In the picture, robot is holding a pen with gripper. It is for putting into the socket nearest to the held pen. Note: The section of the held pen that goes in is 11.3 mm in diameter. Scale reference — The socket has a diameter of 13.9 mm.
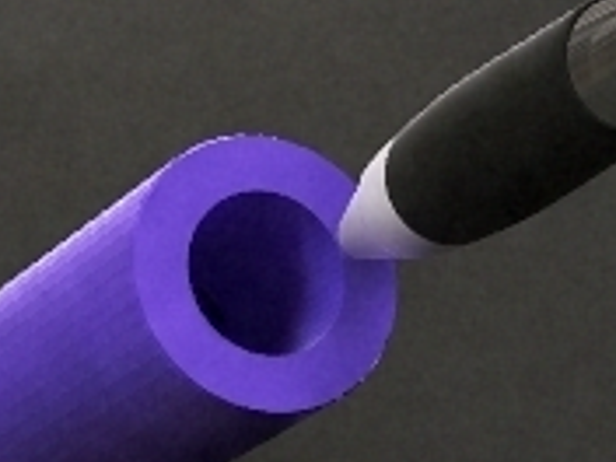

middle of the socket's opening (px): (266,272)
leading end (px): (359,236)
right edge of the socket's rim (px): (345,281)
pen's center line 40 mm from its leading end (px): (556,110)
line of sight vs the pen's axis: 26°
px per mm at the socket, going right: 11.4
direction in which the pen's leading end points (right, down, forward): [-0.33, 0.21, 0.92]
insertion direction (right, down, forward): [-0.38, 0.24, 0.89]

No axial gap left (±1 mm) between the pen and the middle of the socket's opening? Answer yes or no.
yes
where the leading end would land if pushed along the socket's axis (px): (358,236)
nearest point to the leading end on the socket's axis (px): (267,272)

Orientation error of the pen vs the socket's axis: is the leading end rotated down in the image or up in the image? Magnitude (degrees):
up, 2°

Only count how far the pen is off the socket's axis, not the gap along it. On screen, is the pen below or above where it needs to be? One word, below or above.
above

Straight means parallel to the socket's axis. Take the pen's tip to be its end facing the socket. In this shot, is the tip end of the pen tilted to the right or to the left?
It's tilted to the right.

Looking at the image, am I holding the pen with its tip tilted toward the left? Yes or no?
No
